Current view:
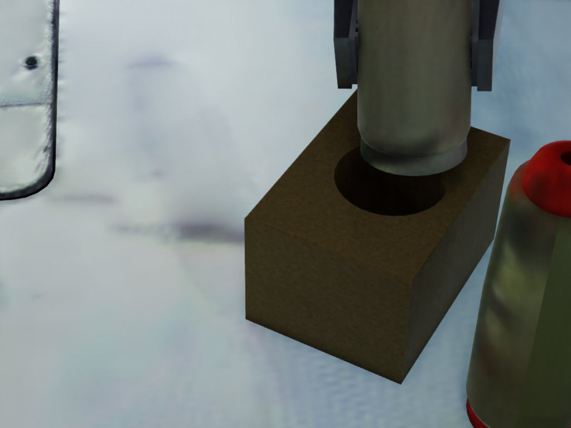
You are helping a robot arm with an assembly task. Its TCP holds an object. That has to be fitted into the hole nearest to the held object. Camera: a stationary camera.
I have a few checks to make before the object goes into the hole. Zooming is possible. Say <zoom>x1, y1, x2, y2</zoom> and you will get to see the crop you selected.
<zoom>281, 0, 571, 290</zoom>
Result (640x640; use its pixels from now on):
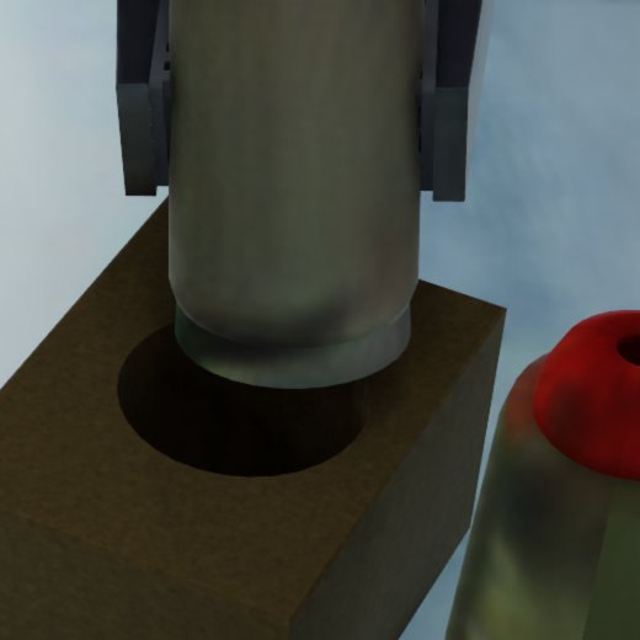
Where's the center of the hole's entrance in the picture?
(243, 391)
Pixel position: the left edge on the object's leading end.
(175, 325)
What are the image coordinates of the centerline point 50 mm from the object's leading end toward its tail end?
(296, 37)
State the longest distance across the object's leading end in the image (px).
236 px
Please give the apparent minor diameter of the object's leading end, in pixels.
115 px
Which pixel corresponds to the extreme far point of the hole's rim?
(251, 312)
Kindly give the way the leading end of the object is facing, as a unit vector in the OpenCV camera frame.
[0.04, 0.84, 0.53]
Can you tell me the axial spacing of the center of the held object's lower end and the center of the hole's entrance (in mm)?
11.4 mm
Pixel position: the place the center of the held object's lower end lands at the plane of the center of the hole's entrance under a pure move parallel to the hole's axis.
(286, 383)
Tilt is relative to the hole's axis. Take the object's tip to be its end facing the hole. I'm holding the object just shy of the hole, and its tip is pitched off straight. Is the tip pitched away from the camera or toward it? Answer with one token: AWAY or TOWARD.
TOWARD
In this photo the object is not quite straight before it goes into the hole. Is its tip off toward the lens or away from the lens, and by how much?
Toward the lens, 9°
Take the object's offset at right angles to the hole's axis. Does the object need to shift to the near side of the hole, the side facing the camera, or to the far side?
near
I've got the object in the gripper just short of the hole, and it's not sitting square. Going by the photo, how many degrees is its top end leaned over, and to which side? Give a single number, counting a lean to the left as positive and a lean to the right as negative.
4°
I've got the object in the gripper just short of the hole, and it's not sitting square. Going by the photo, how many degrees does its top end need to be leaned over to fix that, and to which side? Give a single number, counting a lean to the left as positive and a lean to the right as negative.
-4°
